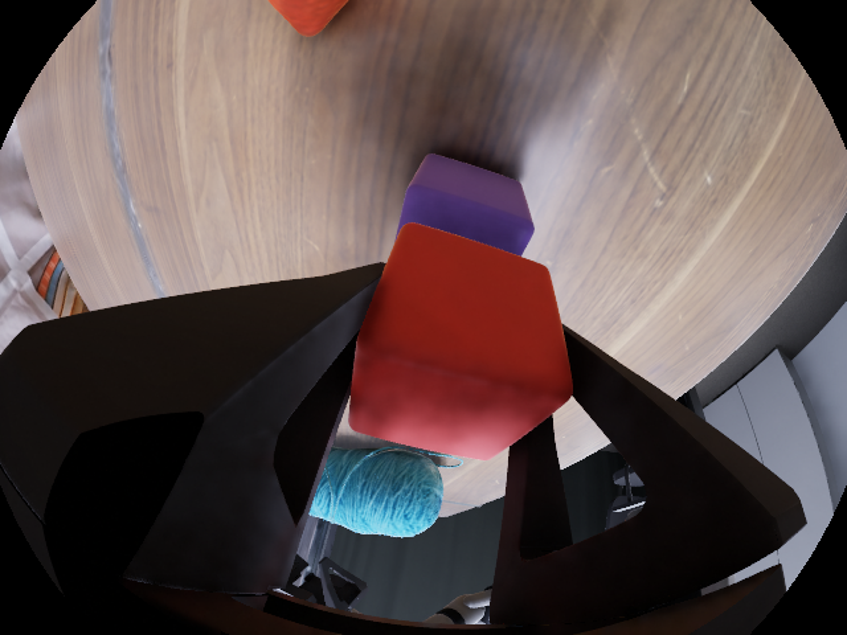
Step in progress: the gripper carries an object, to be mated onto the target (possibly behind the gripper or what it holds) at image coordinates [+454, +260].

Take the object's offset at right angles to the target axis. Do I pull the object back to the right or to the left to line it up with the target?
left

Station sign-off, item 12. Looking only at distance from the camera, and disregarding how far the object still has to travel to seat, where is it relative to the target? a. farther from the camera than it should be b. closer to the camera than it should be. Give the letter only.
a

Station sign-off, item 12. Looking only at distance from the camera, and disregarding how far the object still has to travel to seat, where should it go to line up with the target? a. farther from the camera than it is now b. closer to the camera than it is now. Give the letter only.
b

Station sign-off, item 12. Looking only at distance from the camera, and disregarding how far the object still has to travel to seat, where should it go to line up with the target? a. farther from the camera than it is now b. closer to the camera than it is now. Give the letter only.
b
